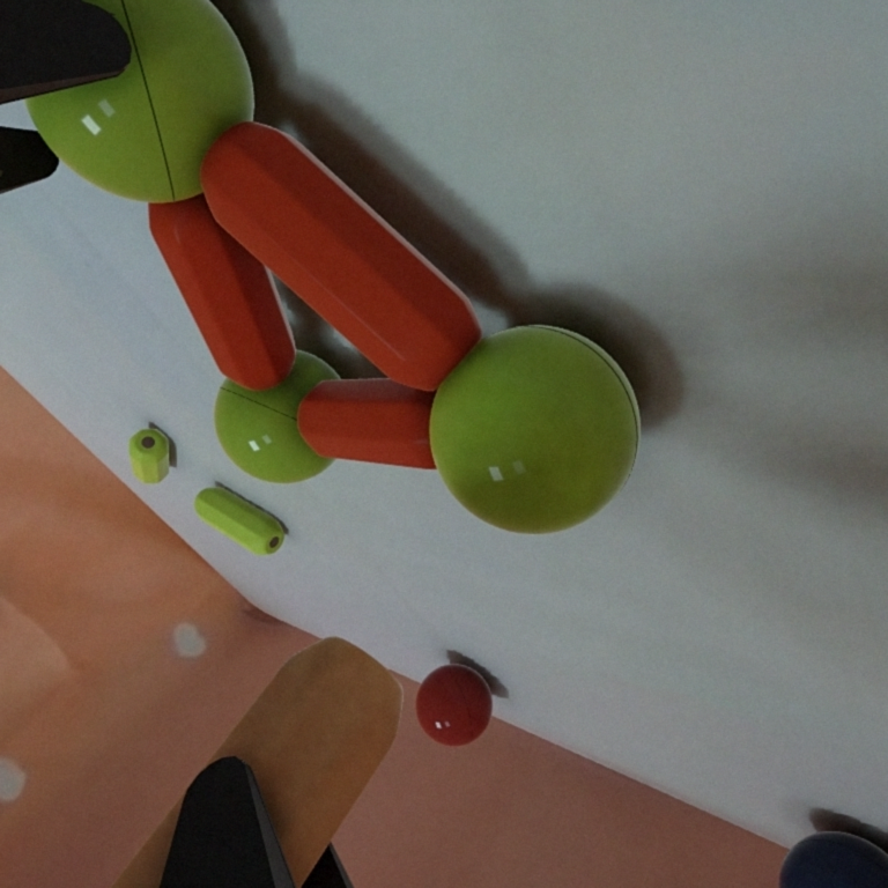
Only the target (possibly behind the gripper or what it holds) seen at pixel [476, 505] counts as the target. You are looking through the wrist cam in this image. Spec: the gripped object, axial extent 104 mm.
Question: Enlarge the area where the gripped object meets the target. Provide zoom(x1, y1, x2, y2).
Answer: zoom(240, 360, 650, 770)
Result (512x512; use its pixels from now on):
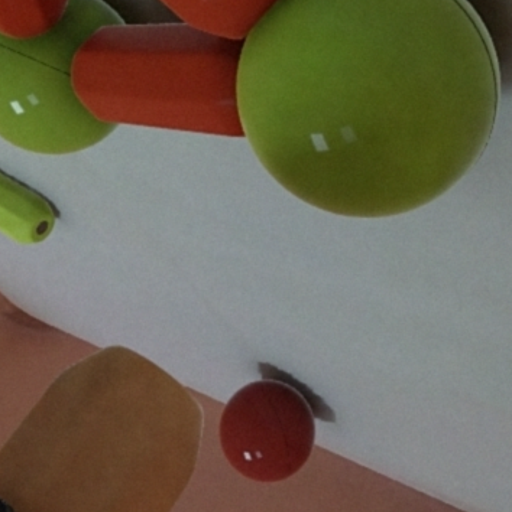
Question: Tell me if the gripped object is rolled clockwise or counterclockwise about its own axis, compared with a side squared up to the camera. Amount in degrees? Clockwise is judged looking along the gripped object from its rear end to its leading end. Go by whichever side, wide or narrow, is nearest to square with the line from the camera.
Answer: counterclockwise, 1°
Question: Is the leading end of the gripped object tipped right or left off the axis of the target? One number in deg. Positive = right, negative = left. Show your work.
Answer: Leading end at (284,200)
30 mm back along its center line: (139,405)
If it were straight, that would be at (134,402)
The difference has a component of 6.3 px right
At about 9.19 px/mm, that's 6.3 / 9.19 = 0.7 mm
Its rear end leans asin(0.7 / 30) = 1° that way, so its leading end points left
Final answer: -1
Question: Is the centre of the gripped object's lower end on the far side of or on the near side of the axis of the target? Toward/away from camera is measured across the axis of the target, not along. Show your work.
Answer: Leading end at (284,200), target at (295,181)
Gap along the axis ≈ 2.3 mm
Pushed straight on, it lands at (294,187)
Its miss has a component of 5.4 px to the far side
Scale that way ≈ 3.29 px/mm
Offset = 5.4 / 3.29 = 1.6 mm
Final answer: far side
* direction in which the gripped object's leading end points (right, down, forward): [0.54, -0.69, 0.48]
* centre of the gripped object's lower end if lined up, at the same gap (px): (285,195)
